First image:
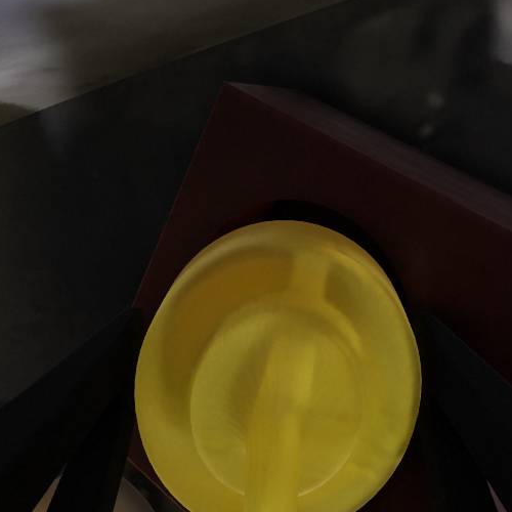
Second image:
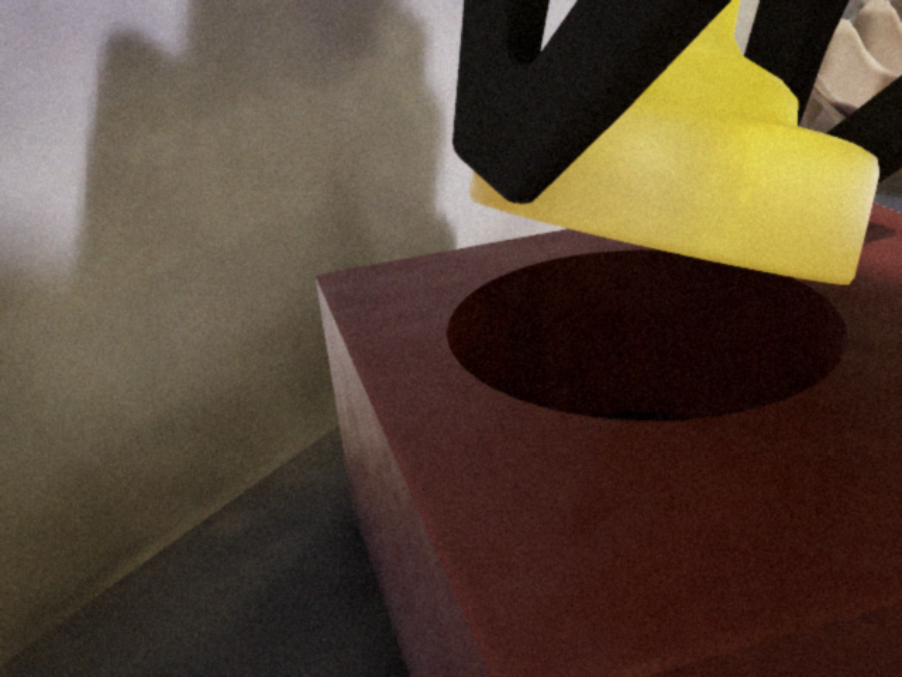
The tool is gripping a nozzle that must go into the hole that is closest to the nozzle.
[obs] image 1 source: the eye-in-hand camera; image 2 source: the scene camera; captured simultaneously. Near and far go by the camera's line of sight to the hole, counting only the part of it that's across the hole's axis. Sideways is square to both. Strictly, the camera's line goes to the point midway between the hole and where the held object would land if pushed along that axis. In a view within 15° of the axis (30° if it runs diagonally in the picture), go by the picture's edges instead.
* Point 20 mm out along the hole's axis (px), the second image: (637, 188)
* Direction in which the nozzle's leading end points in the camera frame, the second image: [-0.20, 0.96, 0.18]
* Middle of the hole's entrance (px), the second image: (638, 319)
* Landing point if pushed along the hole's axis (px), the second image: (652, 315)
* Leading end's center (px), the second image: (651, 239)
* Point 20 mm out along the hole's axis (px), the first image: (253, 362)
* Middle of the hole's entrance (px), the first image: (291, 322)
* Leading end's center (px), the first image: (279, 349)
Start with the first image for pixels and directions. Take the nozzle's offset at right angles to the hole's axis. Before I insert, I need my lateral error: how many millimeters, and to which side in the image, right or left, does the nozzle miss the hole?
2.2 mm, right
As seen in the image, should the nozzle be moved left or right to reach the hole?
Left
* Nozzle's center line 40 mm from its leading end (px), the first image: (272, 496)
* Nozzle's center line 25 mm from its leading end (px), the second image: (695, 61)
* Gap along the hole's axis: 12.0 mm
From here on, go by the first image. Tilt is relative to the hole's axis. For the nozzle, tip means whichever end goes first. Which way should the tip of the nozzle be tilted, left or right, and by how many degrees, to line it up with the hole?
Right, 17 degrees
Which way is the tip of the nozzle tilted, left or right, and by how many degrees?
Left, 17 degrees
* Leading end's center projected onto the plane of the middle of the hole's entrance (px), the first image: (300, 327)
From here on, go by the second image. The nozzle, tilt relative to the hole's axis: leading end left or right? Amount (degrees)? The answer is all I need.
Left, 14°
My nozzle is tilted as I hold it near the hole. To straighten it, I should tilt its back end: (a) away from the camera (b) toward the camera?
b
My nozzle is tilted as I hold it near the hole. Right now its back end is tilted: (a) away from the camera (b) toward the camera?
a
